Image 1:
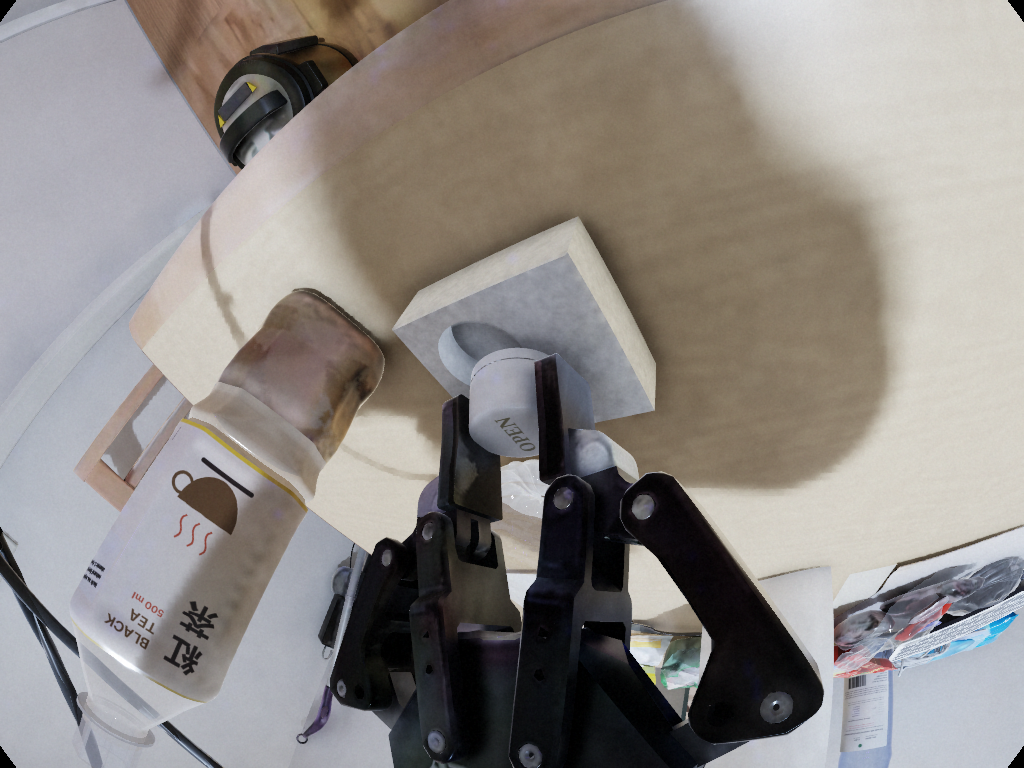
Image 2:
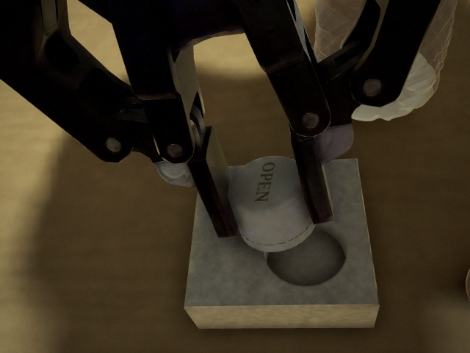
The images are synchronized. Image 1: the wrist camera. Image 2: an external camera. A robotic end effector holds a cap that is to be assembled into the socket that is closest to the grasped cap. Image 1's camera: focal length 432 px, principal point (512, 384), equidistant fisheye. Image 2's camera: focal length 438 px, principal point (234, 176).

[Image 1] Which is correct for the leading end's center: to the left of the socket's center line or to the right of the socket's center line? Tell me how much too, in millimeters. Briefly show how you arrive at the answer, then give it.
Leading end at (518, 380), socket at (482, 358)
Gap along the axis ≈ 4.0 mm
Pushed straight in, it lands at (521, 371)
Its miss has a component of 41.0 px right
Scale that way ≈ 2.98 px/mm
Offset = 41.0 / 2.98 = 13.8 mm
Final answer: Right, 13.8 mm
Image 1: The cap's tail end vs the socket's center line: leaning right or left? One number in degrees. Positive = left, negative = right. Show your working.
Leading end at (518, 380)
20 mm back along its center line: (517, 431)
If it were straight, that would be at (502, 426)
The difference has a component of 15.7 px right
At about 3.32 px/mm, that's 15.7 / 3.32 = 4.7 mm
Its tail end leans asin(4.7 / 20) = 14° that way, so its leading end points left
Final answer: -14
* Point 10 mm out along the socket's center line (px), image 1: (473, 379)
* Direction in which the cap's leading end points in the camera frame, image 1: [0.03, -0.79, 0.62]
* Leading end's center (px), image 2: (278, 220)
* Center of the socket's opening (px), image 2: (304, 246)
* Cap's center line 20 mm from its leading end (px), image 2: (265, 183)
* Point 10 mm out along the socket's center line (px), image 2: (303, 233)
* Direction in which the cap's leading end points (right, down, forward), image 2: [0.28, 0.72, 0.63]
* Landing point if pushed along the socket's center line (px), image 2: (278, 225)
